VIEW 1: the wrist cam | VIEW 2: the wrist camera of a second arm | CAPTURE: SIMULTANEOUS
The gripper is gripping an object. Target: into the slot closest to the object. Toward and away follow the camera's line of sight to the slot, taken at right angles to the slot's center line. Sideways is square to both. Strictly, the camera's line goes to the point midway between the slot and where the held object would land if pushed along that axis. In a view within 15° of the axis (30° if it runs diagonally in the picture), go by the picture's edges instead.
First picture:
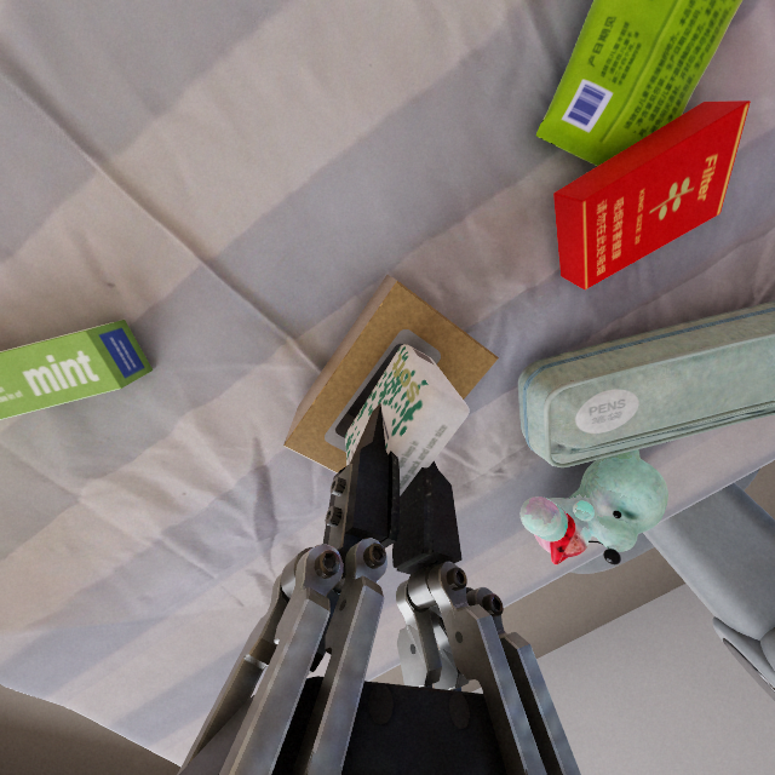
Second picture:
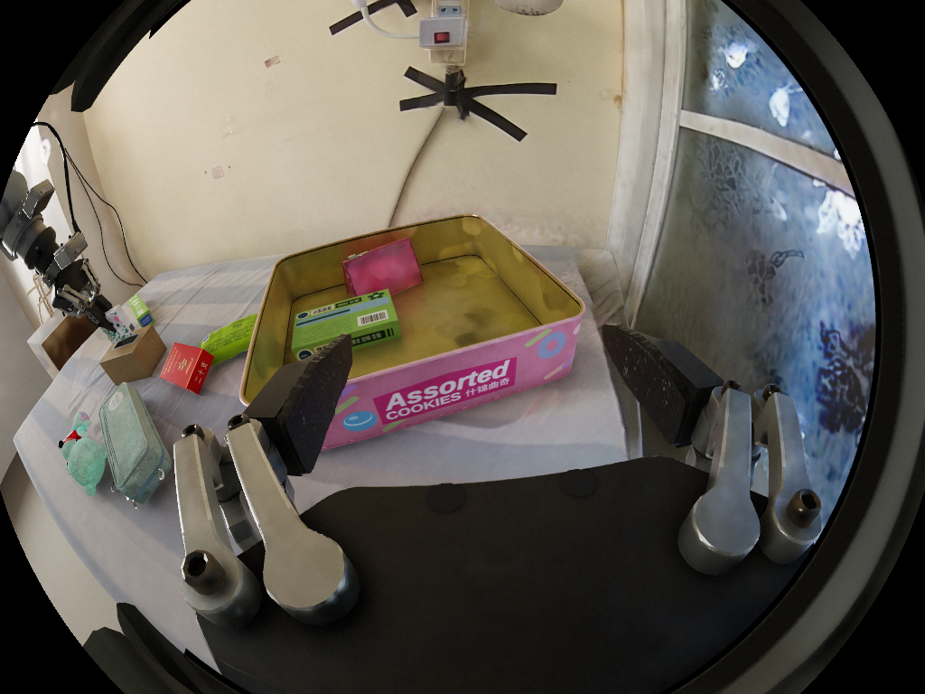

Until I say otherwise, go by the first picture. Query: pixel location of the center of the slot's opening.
(380, 398)

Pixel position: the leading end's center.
(386, 398)

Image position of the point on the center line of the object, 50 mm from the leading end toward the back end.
(407, 464)

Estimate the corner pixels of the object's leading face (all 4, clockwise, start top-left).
(402, 341), (432, 358), (372, 446), (344, 435)

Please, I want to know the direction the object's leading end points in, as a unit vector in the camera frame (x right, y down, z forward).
[-0.15, -0.44, 0.89]

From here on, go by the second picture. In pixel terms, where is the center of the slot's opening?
(125, 341)

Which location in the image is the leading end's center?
(124, 336)

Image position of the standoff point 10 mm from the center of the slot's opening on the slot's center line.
(122, 336)

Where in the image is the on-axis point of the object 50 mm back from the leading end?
(107, 312)

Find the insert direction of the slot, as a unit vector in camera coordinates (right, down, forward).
[0.06, 0.75, 0.66]

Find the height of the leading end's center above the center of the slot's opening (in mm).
8.1 mm

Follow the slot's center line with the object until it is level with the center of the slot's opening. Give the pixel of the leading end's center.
(127, 340)

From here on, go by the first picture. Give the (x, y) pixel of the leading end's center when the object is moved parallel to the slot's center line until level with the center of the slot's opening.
(385, 391)

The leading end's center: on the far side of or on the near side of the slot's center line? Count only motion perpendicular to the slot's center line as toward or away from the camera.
near side

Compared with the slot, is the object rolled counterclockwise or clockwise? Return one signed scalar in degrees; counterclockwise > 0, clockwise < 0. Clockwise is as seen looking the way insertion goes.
+5

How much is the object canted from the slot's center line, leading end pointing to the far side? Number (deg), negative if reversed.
-5

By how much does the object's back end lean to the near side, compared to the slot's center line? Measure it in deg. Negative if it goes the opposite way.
-5

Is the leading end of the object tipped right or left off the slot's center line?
left
